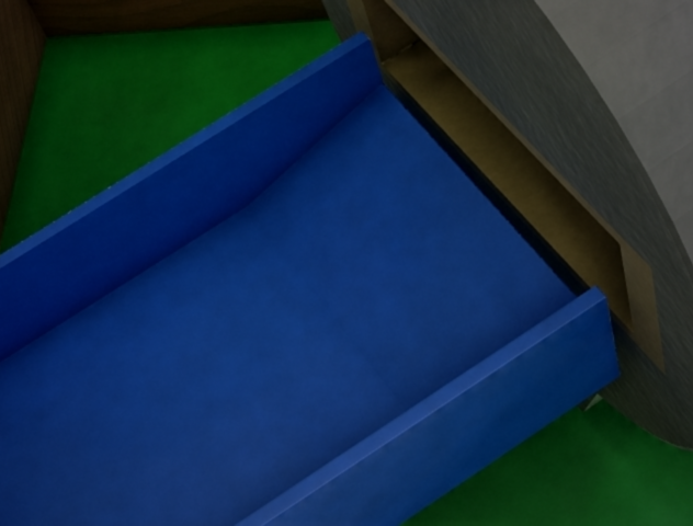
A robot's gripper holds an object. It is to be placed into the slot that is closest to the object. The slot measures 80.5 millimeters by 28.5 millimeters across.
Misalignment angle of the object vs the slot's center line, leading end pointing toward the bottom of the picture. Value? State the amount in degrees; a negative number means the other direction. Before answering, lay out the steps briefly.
Leading end at (486, 196)
50 mm back along its center line: (257, 344)
If it were straight, that would be at (260, 348)
The difference has a component of 4.5 px toward the top of the picture
At about 5.6 px/mm, that's 4.5 / 5.6 = 0.8 mm
Its tail end leans asin(0.8 / 50) = 1° that way, so its leading end points toward the bottom of the picture
Answer: 1

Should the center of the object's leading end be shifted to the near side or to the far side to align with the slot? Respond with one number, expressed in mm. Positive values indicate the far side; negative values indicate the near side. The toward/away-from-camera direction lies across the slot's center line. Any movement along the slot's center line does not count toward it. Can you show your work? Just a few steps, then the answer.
Leading end at (486, 196), slot at (488, 144)
Gap along the axis ≈ 3.2 mm
Pushed straight in, it lands at (501, 187)
Its miss has a component of 13.1 px to the far side
Scale that way ≈ 1.36 px/mm
Offset = 13.1 / 1.36 = 9.6 mm
Answer: -9.6

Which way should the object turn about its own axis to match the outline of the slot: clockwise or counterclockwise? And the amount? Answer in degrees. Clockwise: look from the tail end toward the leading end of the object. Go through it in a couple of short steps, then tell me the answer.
Across its leading end, its midline runs from (375, 73) to (614, 337)
Matched to the slot, that would run from (374, 71) to (614, 339)
So it's rolled about 1° counterclockwise
Answer: clockwise, 1°
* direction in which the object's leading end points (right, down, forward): [0.83, -0.54, 0.16]
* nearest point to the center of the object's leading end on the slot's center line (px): (473, 154)
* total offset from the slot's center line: 12.3 mm
